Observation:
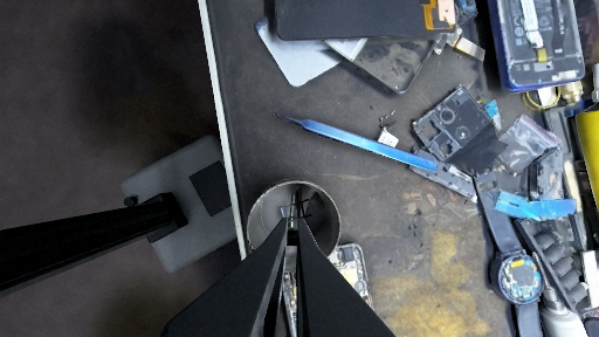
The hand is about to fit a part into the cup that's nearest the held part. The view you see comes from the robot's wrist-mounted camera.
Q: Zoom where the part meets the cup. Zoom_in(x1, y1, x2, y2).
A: zoom_in(200, 130, 380, 310)
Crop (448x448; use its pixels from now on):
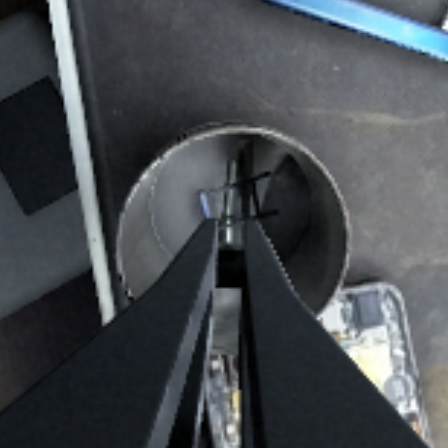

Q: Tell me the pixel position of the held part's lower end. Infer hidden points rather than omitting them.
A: (229, 261)

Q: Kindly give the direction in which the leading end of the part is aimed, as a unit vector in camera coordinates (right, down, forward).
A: [-0.05, 0.02, 1.00]

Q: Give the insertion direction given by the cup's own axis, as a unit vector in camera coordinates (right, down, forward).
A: [-0.05, 0.04, 1.00]

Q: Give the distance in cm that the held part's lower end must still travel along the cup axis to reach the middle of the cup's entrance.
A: Can't tell exactly from nearly end-on: about 0.00 to 1.20 cm. A side view would help.

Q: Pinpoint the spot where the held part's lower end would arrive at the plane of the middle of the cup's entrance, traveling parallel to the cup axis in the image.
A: (229, 254)

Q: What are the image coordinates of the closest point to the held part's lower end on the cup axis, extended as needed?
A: (235, 247)

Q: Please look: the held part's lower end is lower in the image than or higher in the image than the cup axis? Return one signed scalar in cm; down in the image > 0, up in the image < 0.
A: 0.33

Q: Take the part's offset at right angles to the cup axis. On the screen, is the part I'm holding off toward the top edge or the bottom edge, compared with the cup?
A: bottom

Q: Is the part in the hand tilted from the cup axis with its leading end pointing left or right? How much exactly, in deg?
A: Hard to tell from this view: probably between 18° left and 16° right. I'd look again from closer, or from another side.

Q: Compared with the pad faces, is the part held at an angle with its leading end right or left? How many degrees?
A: Hard to tell from this view: probably between 10° left and 23° right. A closer look or another angle would help.

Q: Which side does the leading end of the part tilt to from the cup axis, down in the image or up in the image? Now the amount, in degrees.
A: Can't tell exactly from this view: somewhere between 6° up and 28° down. A closer look or another angle would help.
